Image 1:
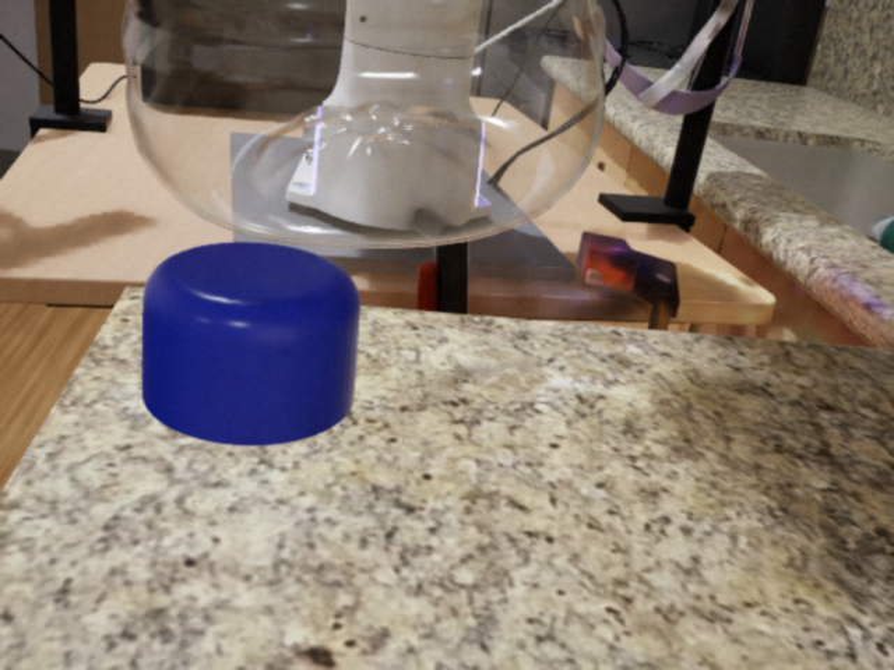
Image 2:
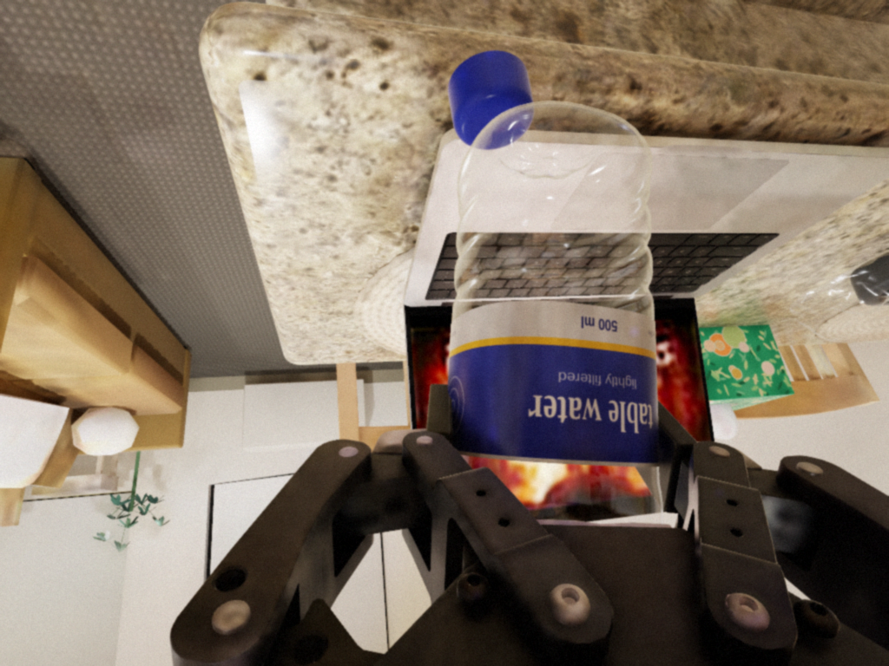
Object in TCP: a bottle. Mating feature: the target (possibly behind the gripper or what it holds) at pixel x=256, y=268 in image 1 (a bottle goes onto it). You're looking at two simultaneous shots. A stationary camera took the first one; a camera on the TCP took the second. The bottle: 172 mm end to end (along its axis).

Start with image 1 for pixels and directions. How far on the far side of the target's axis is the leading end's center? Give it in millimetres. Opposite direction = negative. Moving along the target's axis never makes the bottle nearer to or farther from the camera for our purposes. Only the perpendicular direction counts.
7

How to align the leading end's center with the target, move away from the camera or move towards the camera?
Towards

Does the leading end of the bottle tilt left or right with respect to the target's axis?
Right

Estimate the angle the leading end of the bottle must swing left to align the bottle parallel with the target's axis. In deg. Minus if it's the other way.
7

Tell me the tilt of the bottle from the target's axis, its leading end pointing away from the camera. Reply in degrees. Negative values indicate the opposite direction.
10

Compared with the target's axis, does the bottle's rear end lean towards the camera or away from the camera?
Towards

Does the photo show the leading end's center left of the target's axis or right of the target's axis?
Right
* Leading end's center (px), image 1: [375, 169]
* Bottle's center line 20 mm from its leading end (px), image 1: [371, 30]
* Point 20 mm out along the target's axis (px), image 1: [261, 128]
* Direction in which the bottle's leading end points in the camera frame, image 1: [-0.01, 0.82, 0.58]
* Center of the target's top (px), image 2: [495, 127]
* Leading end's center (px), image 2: [549, 147]
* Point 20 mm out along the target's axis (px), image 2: [503, 170]
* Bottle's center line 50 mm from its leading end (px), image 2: [547, 280]
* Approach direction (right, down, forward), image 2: [-0.11, -0.94, 0.34]
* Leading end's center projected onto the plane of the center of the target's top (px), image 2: [542, 115]
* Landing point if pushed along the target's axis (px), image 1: [367, 260]

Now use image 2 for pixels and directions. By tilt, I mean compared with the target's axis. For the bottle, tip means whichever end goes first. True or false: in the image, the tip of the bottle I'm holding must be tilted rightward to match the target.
False

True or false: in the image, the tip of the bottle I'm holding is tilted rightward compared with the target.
True
